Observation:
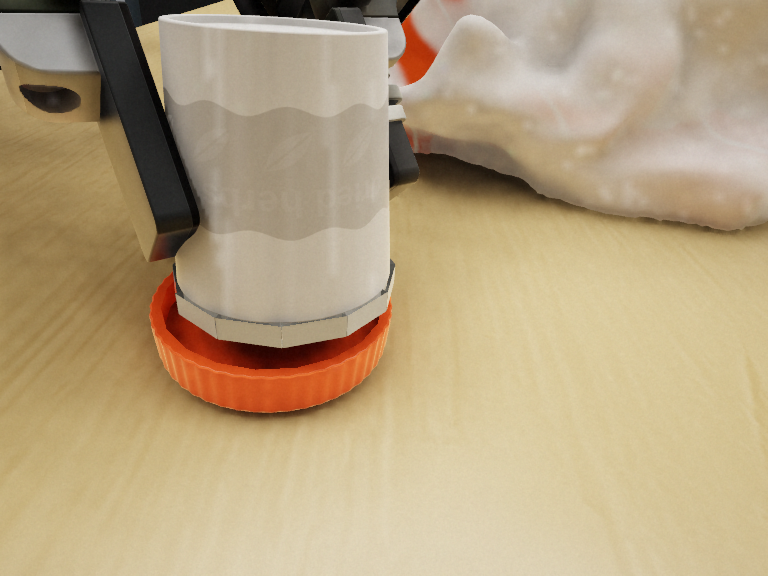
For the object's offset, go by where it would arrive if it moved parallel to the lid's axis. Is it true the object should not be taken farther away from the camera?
No

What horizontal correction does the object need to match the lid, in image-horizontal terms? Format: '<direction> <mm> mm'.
left 2 mm

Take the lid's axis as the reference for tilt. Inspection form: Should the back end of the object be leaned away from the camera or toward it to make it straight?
The back end should be leaned 3.7° toward the camera.
